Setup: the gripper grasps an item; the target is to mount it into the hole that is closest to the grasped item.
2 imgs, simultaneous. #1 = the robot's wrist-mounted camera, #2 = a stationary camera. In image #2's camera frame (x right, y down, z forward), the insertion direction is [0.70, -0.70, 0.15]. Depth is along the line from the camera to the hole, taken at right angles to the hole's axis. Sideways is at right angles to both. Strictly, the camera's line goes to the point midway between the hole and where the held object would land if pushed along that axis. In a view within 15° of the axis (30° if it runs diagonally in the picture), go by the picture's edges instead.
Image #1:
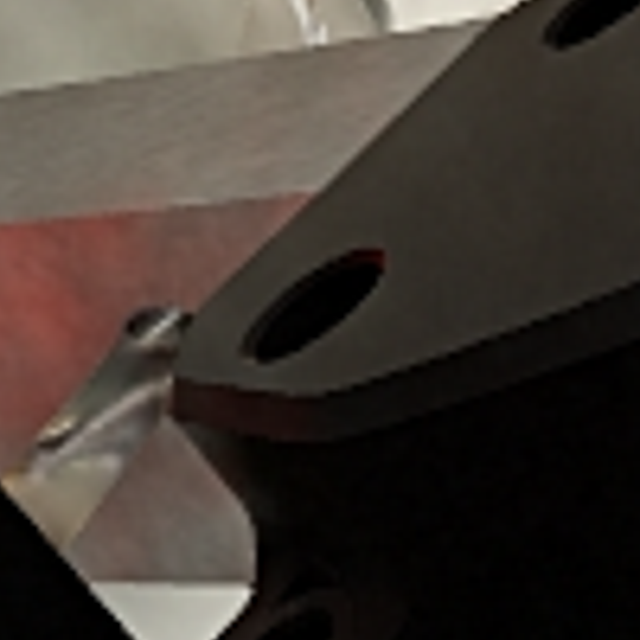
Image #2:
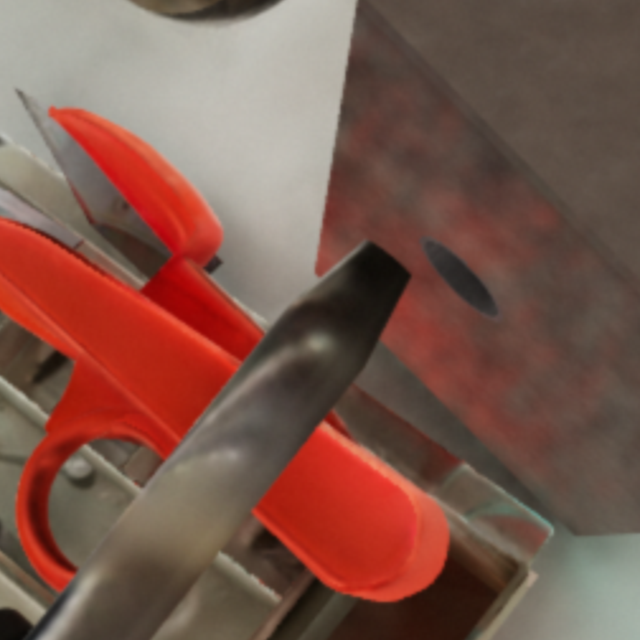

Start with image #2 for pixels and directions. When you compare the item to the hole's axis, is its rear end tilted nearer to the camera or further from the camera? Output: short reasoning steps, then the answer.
If it were straight, the item would be seen about 77° from end-on
It's seen about 82° from end-on
Its rear end leans 82 - 77 = 5° further from the camera, so its leading end points nearer to the camera
Answer: further

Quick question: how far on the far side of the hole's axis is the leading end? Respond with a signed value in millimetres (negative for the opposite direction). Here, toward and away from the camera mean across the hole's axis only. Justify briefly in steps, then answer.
Image #2: leading end at [388, 258], hole at [460, 279]
Image #1: leading end at [181, 325], hole at [162, 348]
Let g be the gap along the axis, d the offset away from image #2's camera, and s the offset downward in image #2
s ≈ -6.9 mm
In image #2 it looks 3.9 mm out along the axis: 0.97 g + 0.25 d + 0.01 s = 3.9
In image #1 it looks -0.1 mm across the axis (right is positive): -0.68 d + 0.73 s = -0.1
Solving: g = 6.0 mm, d = -7.3 mm
Answer: -7.3

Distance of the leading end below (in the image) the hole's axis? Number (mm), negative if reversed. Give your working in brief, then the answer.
Leading end at [388, 258], hole at [460, 279]
Gap along the axis ≈ 5.9 mm
Pushed straight in, it lands at [428, 219]
Its miss has a component of 65.3 px toward the top of the picture
Scale that way ≈ 9.52 px/mm
Offset = 65.3 / 9.52 = 6.9 mm
Answer: -6.9

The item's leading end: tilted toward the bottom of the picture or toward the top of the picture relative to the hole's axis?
up
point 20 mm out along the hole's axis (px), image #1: [91, 431]
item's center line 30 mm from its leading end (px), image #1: [56, 485]
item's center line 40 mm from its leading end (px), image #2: [142, 569]
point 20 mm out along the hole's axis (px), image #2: [329, 407]
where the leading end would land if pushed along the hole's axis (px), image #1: [200, 302]
